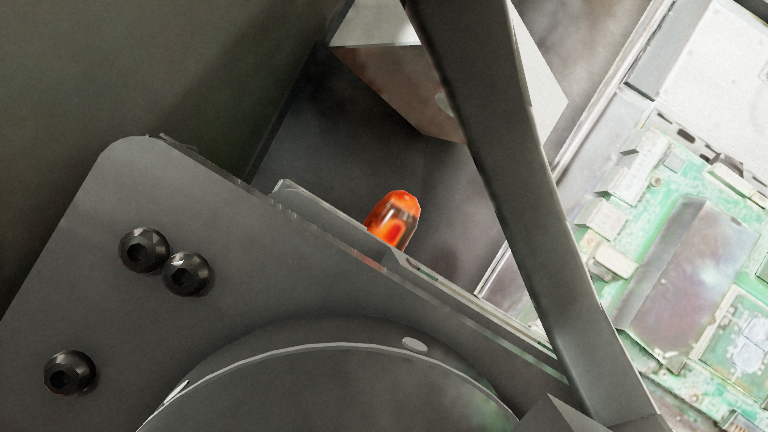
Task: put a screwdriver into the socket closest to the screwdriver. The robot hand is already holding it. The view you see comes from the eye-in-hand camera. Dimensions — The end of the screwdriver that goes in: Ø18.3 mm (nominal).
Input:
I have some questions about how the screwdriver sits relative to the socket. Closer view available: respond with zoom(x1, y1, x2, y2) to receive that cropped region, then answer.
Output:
zoom(310, 60, 530, 280)
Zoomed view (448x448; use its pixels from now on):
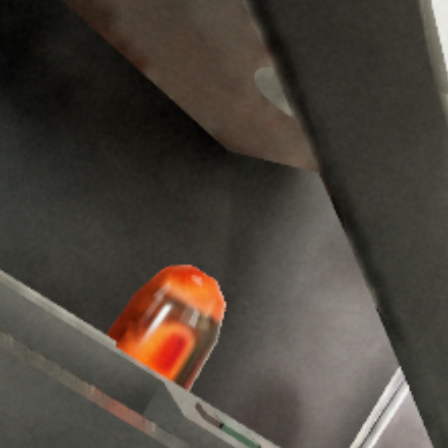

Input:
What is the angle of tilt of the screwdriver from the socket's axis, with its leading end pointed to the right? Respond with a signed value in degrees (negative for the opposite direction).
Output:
1.4

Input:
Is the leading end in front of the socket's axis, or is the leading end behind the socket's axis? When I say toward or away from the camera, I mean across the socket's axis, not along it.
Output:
Behind

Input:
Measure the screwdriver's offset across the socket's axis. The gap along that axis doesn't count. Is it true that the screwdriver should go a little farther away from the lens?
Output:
No

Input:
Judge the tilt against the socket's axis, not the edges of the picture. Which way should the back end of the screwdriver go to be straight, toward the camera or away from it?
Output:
Toward the camera, by 5.7°.

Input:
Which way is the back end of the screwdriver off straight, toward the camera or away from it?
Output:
Away from the camera, by 5.7°.

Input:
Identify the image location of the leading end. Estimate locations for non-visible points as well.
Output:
(203, 273)

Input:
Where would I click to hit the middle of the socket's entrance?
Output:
(304, 102)

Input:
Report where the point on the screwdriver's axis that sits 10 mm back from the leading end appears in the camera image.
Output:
(175, 318)

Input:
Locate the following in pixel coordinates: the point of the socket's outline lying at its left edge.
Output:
(254, 73)

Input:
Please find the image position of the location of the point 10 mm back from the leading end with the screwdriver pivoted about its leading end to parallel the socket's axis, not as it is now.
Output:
(176, 319)

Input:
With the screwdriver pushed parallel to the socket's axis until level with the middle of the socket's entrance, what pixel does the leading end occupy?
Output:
(295, 119)

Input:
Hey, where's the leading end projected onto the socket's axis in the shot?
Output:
(206, 268)
